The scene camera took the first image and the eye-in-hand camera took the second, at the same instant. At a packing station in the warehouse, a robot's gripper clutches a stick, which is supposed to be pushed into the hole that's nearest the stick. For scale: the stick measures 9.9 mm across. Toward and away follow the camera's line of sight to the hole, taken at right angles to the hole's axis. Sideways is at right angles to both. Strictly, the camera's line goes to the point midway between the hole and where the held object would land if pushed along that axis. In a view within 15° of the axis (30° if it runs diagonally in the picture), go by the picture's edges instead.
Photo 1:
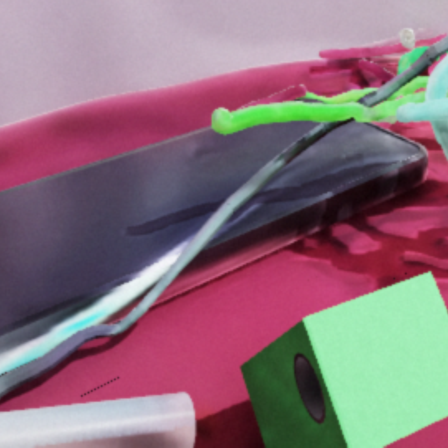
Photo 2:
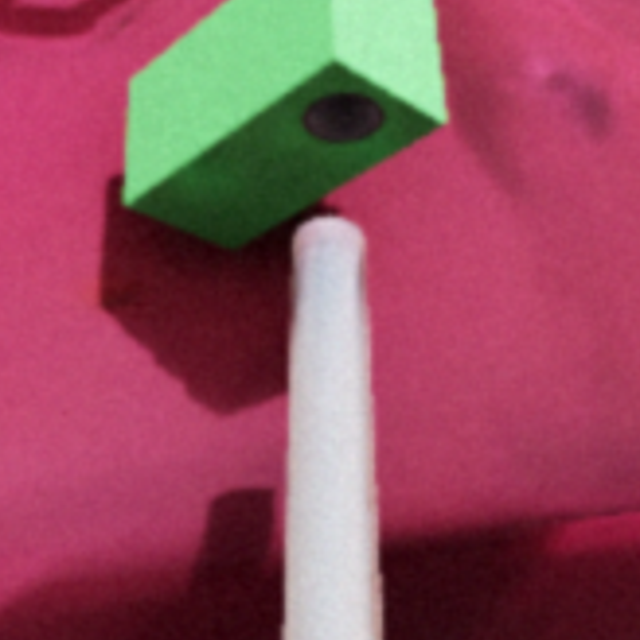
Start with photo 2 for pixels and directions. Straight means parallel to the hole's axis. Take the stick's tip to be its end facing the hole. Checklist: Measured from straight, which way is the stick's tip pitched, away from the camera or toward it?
The tip is pitched 17.0° away from the camera.
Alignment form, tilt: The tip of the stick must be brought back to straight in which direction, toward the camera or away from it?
The tip must be brought back 17.0° toward the camera.
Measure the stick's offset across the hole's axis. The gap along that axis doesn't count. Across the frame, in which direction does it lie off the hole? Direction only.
left
